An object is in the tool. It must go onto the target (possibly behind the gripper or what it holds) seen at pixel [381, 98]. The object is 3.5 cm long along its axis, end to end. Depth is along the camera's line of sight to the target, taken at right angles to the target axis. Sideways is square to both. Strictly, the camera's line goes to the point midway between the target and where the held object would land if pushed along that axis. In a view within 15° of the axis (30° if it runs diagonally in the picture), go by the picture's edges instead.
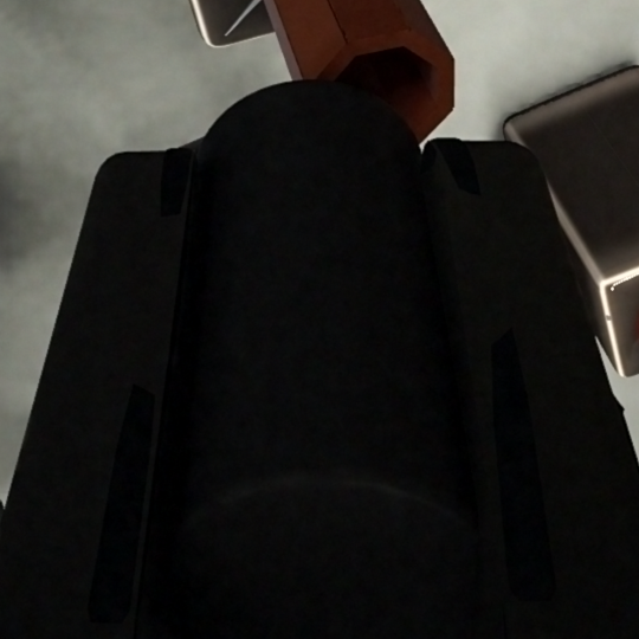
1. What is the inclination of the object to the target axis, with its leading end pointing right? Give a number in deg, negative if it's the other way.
8
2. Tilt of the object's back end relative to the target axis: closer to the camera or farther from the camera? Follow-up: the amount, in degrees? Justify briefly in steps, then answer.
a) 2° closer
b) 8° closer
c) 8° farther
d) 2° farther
Leading end at (308, 179)
30 mm back along its center line: (325, 512)
If it were straight, that would be at (426, 538)
The difference has a component of 46.9 px closer to the camera
At about 10.6 px/mm, that's 46.9 / 10.6 = 4.4 mm
Its back end leans asin(4.4 / 30) = 8° that way, so its leading end points farther from the camera
Answer: b
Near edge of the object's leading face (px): (269, 83)
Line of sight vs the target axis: 38°
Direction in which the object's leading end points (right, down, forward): [0.02, -0.59, 0.80]
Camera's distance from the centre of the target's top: 8.4 cm
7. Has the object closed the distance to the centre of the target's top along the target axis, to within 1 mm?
No
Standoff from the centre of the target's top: 8.4 mm
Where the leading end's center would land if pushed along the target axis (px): (286, 114)
